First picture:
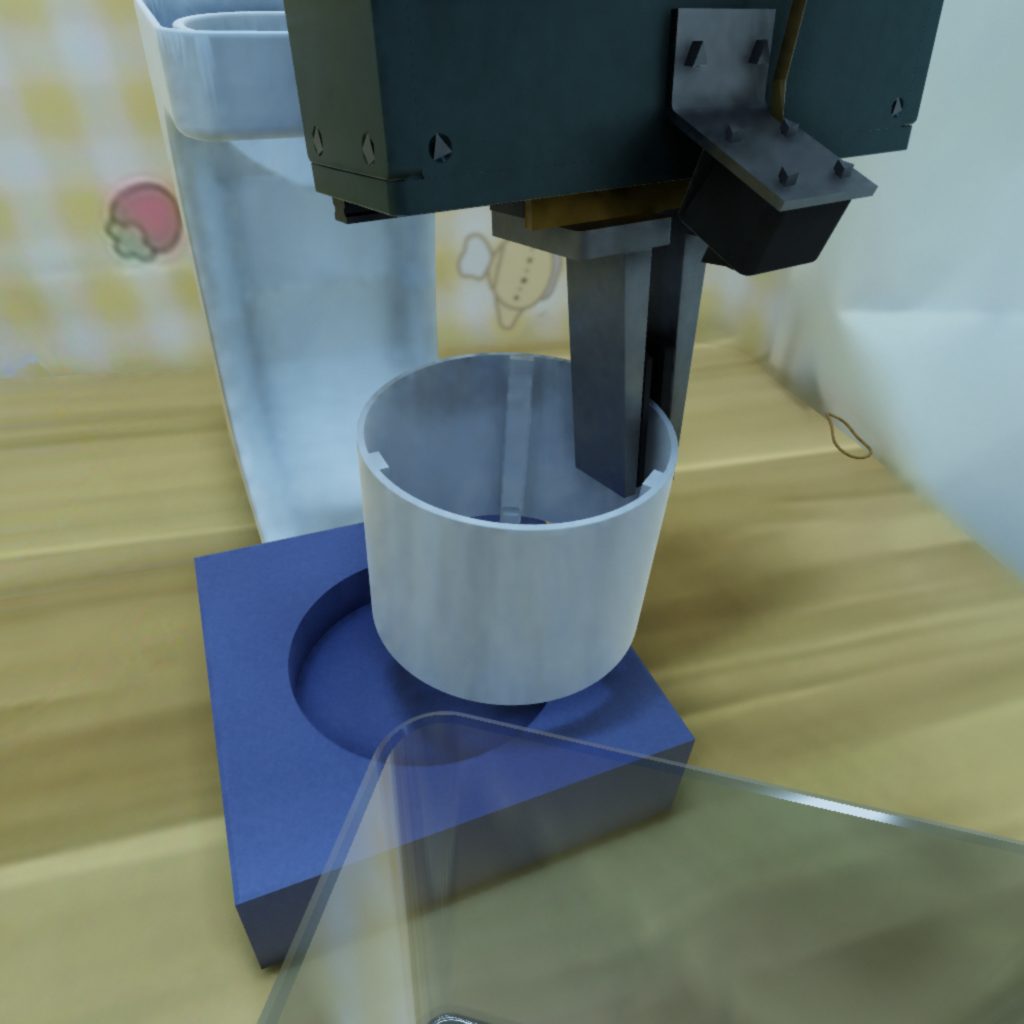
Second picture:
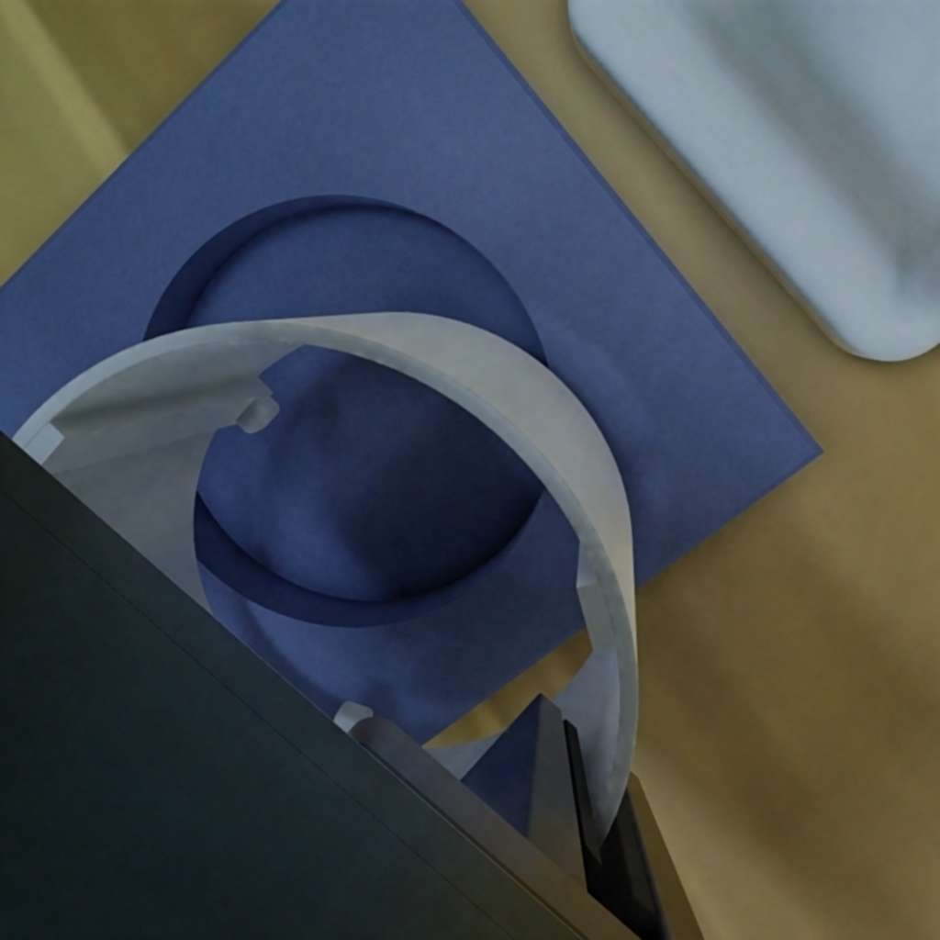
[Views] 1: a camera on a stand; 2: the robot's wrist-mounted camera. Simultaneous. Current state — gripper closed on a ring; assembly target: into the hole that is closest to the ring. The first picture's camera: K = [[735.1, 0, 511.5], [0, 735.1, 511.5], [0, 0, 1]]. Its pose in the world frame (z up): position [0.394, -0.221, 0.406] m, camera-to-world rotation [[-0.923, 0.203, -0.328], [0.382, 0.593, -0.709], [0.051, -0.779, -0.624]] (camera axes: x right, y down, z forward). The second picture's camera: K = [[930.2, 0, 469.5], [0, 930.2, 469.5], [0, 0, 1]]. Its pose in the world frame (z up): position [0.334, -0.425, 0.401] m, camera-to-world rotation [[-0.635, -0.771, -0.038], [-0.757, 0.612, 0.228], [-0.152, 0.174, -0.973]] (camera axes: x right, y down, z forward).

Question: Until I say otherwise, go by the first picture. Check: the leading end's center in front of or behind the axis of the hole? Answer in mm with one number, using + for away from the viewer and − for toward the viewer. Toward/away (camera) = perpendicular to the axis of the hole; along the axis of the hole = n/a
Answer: 7.9

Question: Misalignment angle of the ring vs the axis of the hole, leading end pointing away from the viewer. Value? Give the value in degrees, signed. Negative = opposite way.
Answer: 0

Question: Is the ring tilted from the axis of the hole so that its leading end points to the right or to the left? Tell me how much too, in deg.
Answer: 0°

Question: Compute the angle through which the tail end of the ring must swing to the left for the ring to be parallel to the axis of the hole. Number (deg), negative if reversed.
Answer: 0
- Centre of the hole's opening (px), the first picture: [426, 646]
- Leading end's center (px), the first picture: [506, 594]
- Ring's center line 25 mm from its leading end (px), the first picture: [510, 534]
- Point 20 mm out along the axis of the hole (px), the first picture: [425, 601]
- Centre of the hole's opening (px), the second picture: [337, 419]
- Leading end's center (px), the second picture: [399, 544]
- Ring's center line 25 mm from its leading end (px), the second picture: [361, 587]
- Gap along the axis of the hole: 15.3 mm
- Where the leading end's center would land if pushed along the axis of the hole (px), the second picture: [416, 525]
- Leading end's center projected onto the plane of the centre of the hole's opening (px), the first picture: [503, 628]
